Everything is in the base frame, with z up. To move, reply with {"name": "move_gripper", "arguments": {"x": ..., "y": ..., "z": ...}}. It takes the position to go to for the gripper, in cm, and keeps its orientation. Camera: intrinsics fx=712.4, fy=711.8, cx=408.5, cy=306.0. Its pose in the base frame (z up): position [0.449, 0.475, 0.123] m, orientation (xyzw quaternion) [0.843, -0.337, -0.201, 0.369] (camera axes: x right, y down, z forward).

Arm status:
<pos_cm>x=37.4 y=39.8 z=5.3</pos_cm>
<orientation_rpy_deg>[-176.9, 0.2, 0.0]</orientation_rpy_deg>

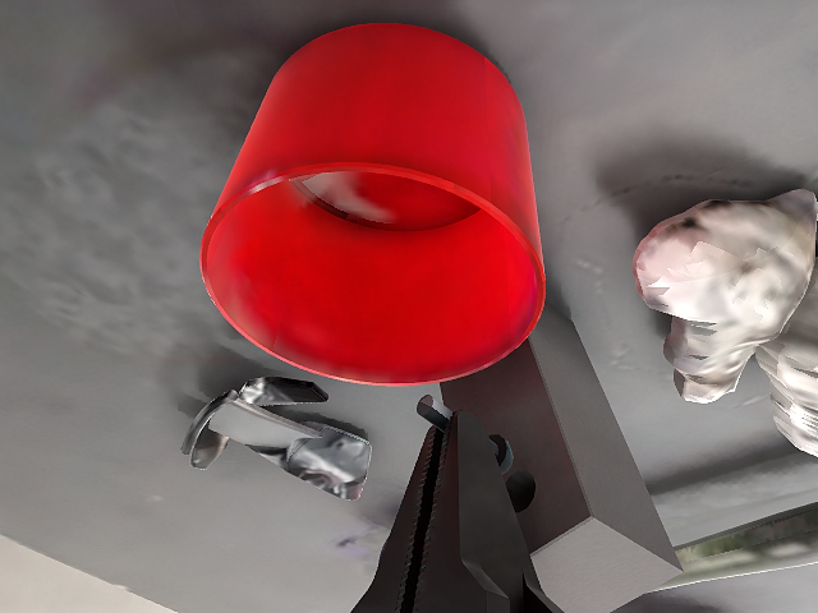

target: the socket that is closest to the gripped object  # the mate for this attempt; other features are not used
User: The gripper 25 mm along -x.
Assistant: {"name": "move_gripper", "arguments": {"x": 34.9, "y": 39.8, "z": 5.3}}
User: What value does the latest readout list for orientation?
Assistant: [-176.9, 0.2, 0.0]
